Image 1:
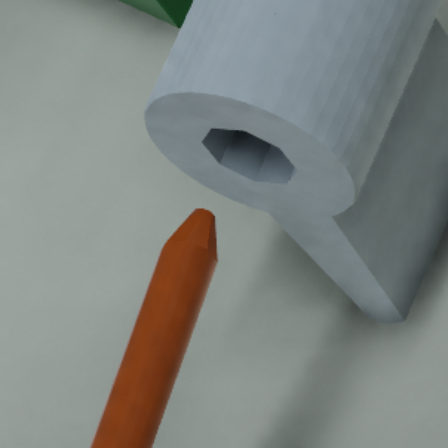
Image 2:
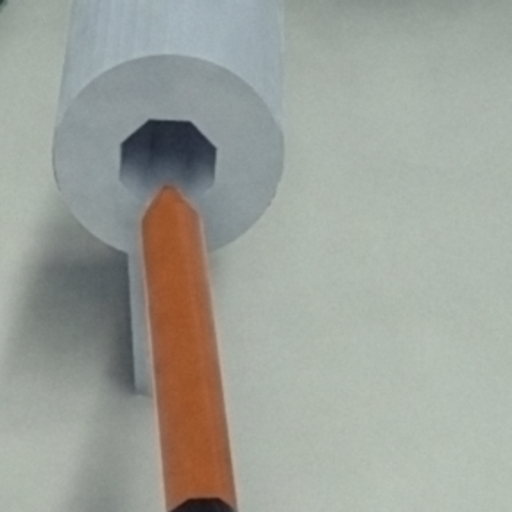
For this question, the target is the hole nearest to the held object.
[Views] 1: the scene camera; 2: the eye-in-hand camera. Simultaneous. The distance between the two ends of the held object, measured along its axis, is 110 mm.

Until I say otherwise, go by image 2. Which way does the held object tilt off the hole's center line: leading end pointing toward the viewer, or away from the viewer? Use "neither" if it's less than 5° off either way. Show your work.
If it were straight, the held object would be seen about 36° from end-on
It's seen about 35° from end-on
Its tail end leans 36 - 35 = 1° toward the viewer, so its leading end points away from the viewer
Final answer: neither
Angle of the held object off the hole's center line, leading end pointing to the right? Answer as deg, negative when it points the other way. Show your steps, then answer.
Leading end at (167, 195)
30 mm back along its center line: (187, 382)
If it were straight, that would be at (154, 387)
The difference has a component of 31.7 px to the right
At about 10.06 px/mm, that's 31.7 / 10.06 = 3.2 mm
Its tail end leans asin(3.2 / 30) = 6° that way, so its leading end points to the left
Final answer: -6
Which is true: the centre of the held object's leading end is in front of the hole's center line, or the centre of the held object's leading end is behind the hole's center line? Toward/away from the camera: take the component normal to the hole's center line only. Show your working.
Image 2: leading end at (167, 195), hole at (167, 164)
Image 1: leading end at (204, 214), hole at (249, 156)
Let g be the gap along the axis, d the offset away from image 2's camera, and s the offset to the right in image 2
s ≈ 0.3 mm
In image 2 it looks 3.1 mm out along the axis: 0.57 g + 0.82 d = 3.1
In image 1 it looks 8.4 mm out along the axis: 0.91 g + 0.33 d - 0.27 s = 8.4
Solving: g = 10.6 mm, d = -3.6 mm
Final answer: In front
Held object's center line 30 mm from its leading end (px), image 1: (127, 427)
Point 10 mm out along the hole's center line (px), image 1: (218, 226)
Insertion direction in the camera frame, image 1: [0.37, -0.83, 0.41]
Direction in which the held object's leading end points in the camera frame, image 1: [0.30, -0.82, 0.48]
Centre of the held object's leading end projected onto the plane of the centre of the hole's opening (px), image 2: (171, 136)
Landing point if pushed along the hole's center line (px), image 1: (237, 139)
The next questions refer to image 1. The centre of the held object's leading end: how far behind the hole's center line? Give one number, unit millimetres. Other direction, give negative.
-3.0
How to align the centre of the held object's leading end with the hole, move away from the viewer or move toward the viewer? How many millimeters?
Away, 3.0 mm
